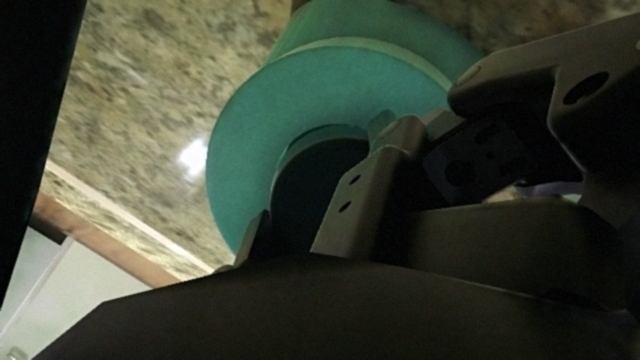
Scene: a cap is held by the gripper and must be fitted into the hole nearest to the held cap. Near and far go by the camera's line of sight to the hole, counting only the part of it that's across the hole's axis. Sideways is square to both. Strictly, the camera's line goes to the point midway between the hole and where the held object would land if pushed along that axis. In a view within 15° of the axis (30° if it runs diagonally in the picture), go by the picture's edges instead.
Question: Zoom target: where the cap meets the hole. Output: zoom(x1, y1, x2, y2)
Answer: zoom(230, 70, 490, 330)
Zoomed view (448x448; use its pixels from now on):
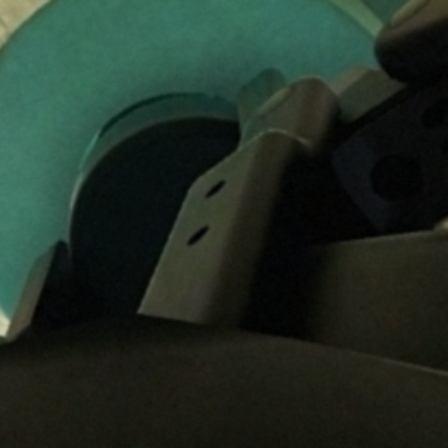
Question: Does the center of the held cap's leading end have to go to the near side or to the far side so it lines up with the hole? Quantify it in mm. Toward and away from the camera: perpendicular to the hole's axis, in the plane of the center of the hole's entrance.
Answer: Far side, 2.9 mm
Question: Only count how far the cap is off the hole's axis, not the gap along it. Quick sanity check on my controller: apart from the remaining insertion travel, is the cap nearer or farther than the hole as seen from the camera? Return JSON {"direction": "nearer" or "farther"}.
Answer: {"direction": "nearer"}
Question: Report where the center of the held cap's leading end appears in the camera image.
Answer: (192, 211)
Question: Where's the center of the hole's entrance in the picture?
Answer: (190, 207)
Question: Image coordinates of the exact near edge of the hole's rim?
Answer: (235, 102)
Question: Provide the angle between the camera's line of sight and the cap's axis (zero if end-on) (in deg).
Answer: 22°
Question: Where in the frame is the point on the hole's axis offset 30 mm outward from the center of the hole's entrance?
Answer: (159, 277)
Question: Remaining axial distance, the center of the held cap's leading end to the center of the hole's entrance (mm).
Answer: 8.3 mm
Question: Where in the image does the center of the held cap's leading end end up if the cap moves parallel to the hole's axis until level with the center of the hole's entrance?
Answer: (199, 195)
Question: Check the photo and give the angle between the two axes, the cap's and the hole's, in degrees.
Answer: 12°
